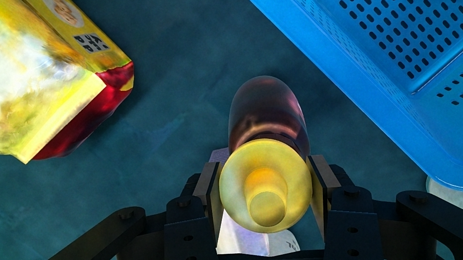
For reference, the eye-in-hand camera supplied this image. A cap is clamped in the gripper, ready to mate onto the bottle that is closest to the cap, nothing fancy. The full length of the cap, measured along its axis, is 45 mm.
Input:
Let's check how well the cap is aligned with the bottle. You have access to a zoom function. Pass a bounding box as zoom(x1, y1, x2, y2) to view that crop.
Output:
zoom(170, 70, 360, 260)
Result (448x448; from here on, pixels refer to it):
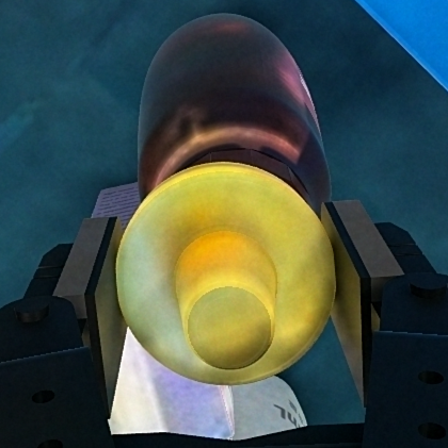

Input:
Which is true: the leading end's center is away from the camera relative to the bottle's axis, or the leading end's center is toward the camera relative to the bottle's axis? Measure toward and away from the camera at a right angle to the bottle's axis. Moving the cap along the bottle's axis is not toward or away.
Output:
Toward

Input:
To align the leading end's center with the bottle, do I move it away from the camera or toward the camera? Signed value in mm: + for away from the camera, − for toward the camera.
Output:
1.9

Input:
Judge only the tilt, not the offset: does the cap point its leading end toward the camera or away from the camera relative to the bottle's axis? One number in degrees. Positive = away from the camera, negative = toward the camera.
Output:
14

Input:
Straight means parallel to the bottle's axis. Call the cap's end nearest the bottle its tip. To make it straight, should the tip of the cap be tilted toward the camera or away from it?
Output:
The tip should be tilted 14° toward the camera.

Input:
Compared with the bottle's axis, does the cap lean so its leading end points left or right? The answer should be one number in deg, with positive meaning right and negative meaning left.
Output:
-1

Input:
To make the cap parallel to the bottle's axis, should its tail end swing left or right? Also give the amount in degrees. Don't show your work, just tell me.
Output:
1 degree left

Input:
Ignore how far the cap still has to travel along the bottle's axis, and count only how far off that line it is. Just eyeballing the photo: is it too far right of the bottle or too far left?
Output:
It's too far left.

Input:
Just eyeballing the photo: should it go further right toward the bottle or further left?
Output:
It should go further right.
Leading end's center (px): [223, 262]
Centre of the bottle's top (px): [238, 238]
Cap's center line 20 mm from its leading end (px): [225, 286]
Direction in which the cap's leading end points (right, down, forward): [0.08, -0.06, 1.00]
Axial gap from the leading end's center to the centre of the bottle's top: 14.8 mm
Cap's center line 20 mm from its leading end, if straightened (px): [225, 312]
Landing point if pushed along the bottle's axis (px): [221, 231]
